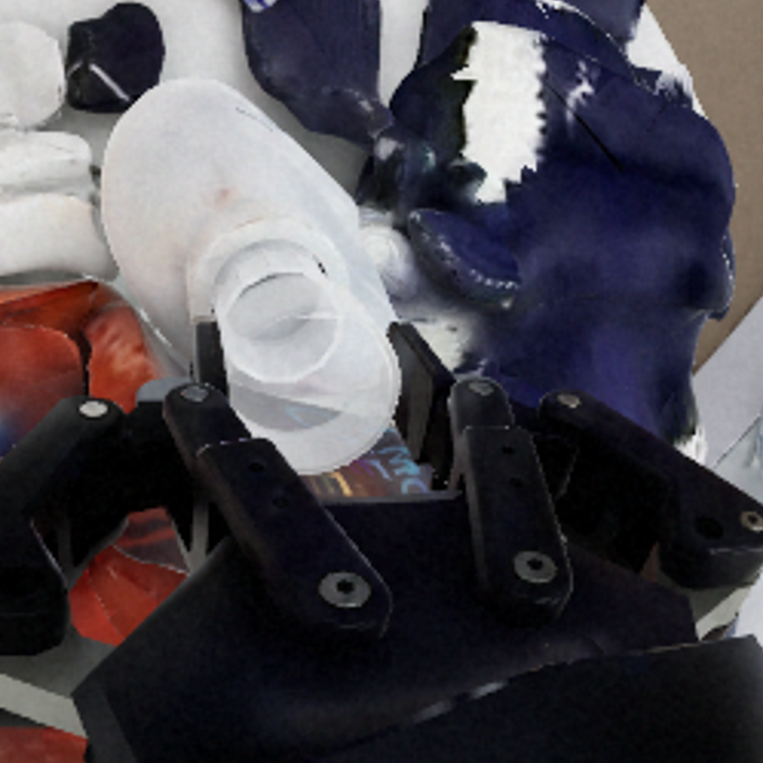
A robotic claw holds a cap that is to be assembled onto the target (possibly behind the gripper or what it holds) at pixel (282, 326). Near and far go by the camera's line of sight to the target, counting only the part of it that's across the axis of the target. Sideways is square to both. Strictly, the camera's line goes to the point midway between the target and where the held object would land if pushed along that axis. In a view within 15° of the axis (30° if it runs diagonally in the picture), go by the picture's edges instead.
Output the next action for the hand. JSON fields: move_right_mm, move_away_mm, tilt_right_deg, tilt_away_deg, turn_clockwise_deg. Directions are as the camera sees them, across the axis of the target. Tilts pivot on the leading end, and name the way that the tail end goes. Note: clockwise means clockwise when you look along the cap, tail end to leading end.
{"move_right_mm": -0.1, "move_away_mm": 3.6, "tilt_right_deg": -1, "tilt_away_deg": 4, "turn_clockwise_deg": 0}
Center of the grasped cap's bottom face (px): (295, 358)
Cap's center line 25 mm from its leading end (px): (313, 395)
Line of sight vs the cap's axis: 23°
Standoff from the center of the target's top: 30.4 mm
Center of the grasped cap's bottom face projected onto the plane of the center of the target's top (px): (279, 317)
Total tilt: 5°
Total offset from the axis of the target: 3.6 mm
